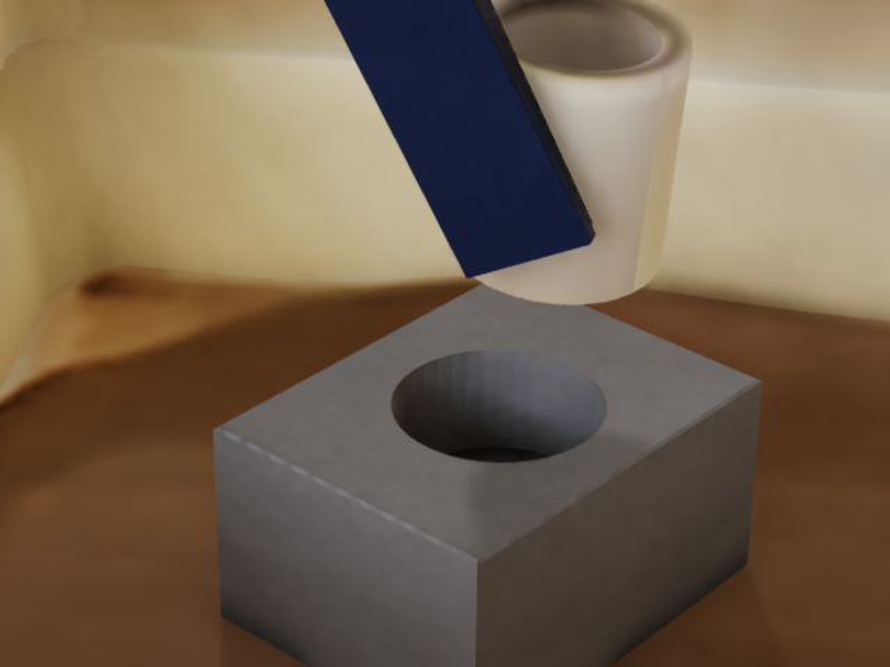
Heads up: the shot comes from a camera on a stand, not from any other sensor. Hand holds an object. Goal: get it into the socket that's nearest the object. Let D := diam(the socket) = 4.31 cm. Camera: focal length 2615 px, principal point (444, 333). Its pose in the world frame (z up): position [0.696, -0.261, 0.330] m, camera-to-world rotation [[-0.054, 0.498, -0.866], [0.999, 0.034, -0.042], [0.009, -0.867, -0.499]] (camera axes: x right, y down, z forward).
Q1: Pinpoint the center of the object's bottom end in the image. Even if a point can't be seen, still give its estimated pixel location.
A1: (554, 250)
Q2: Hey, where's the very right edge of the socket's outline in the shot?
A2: (607, 407)
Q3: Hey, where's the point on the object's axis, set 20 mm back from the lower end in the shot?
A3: (565, 160)
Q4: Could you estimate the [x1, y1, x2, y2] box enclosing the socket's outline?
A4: [391, 350, 606, 462]
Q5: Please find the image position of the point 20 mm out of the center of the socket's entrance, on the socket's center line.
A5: (500, 317)
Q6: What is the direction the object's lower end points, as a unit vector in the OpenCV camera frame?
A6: [-0.08, 0.84, 0.53]
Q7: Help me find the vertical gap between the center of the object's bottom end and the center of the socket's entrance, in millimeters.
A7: 32
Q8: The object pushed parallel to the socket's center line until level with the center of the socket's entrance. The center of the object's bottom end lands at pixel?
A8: (549, 388)
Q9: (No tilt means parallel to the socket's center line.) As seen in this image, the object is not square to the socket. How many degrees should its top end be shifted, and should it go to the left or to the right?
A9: 4 degrees, to the left
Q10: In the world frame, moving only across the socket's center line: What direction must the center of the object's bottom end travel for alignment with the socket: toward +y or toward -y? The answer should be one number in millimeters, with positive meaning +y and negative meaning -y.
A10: -10
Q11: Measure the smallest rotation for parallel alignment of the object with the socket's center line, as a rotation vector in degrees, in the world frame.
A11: [4, -2, 0]
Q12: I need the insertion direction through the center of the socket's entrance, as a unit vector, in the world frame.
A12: [0.00, 0.00, -1.00]
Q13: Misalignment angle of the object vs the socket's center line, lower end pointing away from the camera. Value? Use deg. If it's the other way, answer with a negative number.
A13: +2
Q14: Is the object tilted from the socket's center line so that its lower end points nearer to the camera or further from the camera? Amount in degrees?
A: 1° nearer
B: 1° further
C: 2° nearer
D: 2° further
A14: D
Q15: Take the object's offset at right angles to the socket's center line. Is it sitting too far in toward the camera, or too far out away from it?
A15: Too far out away from it
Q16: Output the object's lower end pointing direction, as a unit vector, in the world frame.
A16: [-0.04, -0.08, -1.00]
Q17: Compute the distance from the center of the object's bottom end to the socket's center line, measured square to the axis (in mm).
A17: 12
